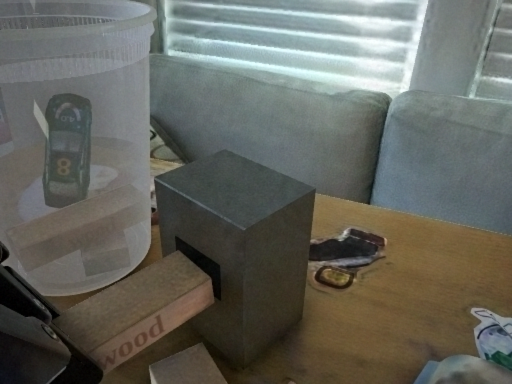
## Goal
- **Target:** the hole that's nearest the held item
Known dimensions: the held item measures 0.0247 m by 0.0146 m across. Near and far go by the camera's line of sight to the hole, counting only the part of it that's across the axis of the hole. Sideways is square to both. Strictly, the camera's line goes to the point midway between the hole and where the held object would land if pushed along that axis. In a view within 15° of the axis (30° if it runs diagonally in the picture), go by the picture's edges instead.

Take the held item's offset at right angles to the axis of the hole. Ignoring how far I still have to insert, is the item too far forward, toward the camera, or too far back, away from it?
It's too far forward.
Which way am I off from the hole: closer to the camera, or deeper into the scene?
Closer to the camera.
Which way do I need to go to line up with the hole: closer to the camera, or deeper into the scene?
Deeper into the scene.
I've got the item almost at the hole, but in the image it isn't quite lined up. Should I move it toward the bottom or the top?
top
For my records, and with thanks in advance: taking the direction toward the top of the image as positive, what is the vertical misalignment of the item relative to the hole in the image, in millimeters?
-2.7 mm
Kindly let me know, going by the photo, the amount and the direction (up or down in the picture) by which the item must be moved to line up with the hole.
Up, 2.7 mm
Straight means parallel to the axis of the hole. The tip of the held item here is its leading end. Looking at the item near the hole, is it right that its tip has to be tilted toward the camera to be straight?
No
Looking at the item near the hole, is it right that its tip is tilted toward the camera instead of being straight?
Yes
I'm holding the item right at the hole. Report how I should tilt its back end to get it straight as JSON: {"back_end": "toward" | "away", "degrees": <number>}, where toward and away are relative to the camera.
{"back_end": "toward", "degrees": 7}
